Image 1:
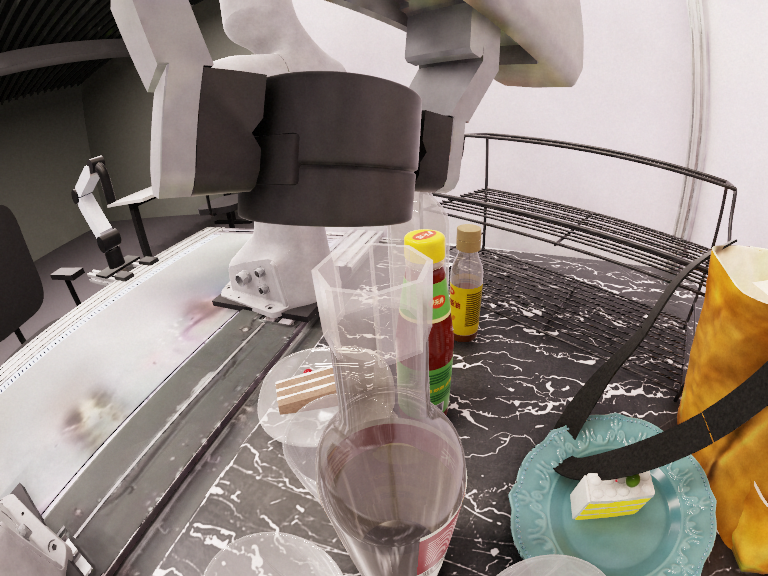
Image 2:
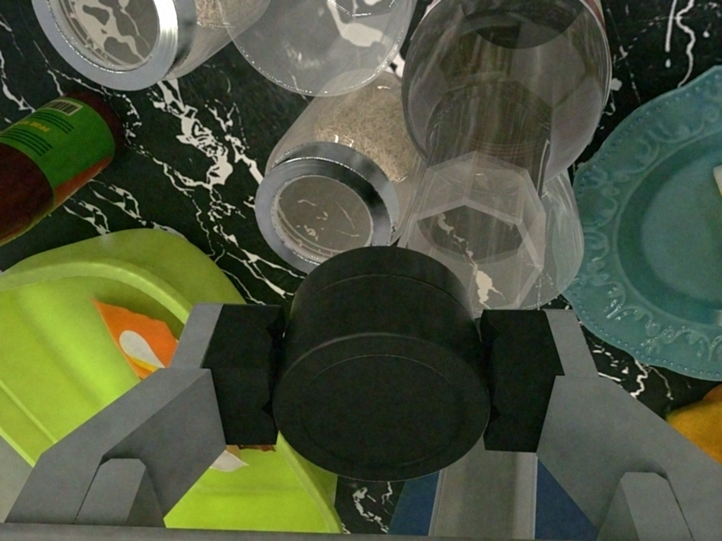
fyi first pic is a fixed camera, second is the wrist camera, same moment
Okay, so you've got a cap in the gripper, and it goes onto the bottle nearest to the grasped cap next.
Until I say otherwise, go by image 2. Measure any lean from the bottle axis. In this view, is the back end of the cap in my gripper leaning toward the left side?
No

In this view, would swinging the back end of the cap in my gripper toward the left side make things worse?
No

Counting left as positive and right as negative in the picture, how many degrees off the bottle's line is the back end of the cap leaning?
-12°

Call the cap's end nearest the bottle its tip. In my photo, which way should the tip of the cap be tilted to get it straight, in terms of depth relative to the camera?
Toward the camera

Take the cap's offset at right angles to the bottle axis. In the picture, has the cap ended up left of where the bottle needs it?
Yes

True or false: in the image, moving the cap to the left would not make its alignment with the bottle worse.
False

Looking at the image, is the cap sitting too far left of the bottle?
Yes

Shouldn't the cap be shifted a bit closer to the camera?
Yes
